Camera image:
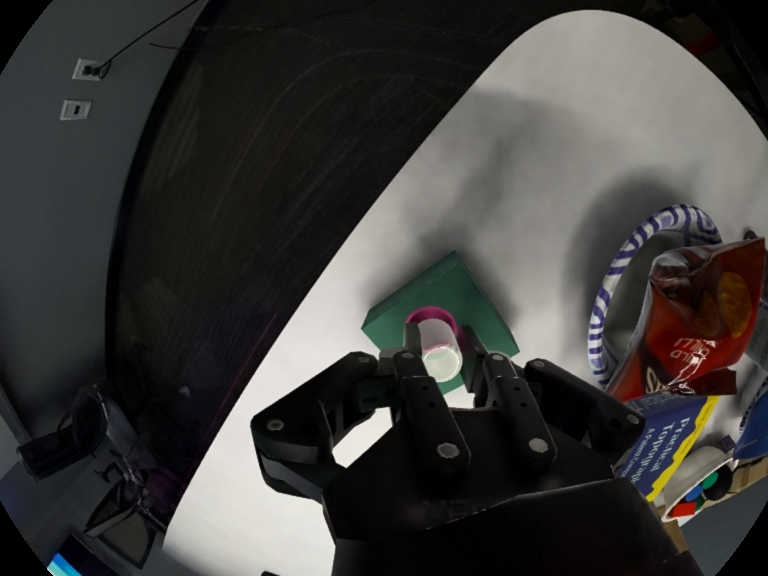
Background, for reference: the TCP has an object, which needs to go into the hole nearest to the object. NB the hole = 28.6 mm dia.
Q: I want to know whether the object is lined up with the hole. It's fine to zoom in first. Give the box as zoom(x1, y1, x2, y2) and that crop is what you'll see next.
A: zoom(390, 300, 530, 440)
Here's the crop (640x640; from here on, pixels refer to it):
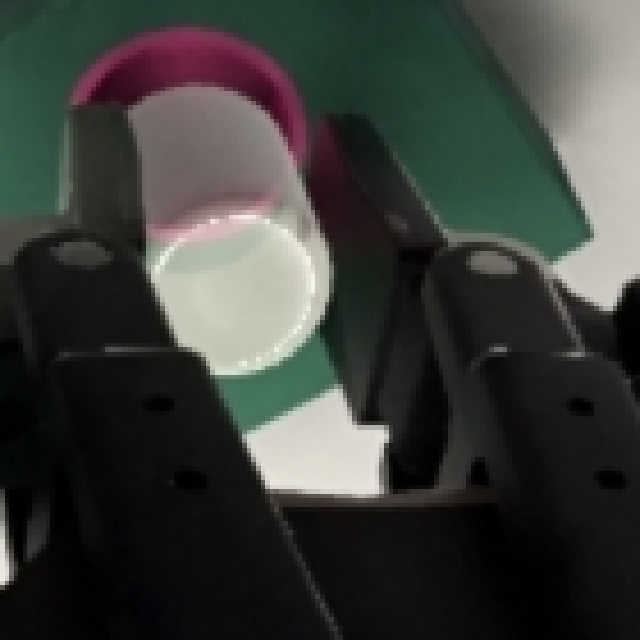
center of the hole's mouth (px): [184, 139]
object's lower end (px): [192, 181]
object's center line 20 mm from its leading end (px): [214, 237]
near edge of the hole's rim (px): [184, 42]
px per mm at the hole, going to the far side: 6.5
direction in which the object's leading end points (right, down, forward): [0.02, -0.18, 0.98]
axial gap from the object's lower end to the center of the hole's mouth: 3.8 mm
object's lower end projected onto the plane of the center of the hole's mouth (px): [192, 166]

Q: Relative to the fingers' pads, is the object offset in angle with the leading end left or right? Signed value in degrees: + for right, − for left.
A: 0

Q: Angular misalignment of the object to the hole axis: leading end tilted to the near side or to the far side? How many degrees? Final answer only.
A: 11° to the far side

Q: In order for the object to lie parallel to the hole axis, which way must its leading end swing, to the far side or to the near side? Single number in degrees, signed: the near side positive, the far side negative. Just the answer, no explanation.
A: +11

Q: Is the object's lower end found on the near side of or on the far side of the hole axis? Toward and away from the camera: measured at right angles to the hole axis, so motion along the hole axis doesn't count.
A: far side

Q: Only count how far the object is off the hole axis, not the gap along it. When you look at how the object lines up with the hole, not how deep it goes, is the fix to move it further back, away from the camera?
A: No

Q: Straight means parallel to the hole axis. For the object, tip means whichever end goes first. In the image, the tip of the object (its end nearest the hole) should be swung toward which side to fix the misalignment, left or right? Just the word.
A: right

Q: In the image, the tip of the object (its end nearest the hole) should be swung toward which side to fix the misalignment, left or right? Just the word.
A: right
